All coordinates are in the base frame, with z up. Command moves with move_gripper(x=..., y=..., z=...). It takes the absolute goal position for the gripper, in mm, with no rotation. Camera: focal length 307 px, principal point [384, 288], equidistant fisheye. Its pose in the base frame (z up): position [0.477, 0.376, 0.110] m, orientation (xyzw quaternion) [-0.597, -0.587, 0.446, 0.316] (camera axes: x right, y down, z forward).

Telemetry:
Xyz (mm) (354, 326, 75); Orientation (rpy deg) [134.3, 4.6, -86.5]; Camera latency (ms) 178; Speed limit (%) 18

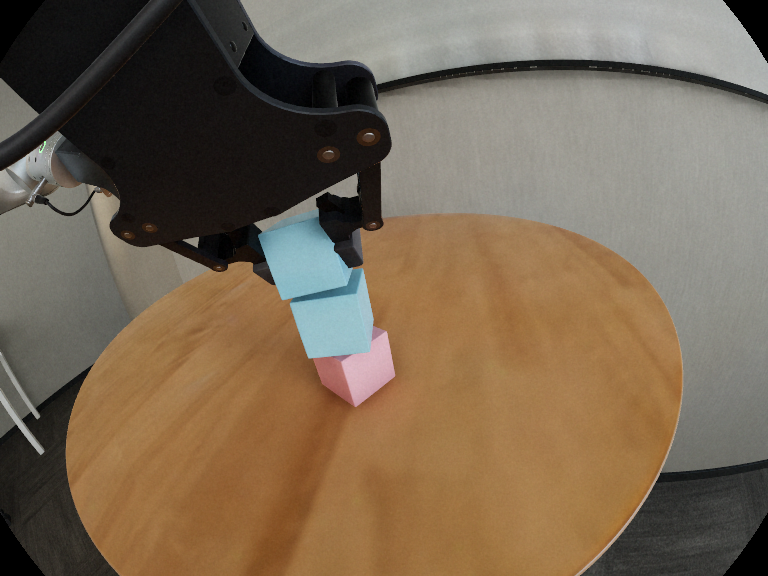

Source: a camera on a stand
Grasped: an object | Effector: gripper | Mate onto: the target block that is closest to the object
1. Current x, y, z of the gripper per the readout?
(354, 326, 75)
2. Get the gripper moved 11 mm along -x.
move_gripper(x=343, y=326, z=75)
